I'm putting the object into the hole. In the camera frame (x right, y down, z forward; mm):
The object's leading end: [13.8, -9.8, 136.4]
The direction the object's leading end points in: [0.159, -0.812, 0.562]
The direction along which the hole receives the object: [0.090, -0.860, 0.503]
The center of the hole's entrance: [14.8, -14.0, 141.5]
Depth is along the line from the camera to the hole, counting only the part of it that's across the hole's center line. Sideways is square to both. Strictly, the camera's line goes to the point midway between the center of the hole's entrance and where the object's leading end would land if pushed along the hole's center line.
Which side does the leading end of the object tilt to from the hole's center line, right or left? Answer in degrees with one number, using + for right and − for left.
4

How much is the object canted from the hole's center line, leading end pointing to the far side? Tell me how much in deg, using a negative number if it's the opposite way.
5

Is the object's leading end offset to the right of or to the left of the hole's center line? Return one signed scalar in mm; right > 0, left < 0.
-0.3

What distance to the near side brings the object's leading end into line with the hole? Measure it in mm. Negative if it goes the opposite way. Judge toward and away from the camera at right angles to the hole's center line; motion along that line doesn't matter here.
-2.3
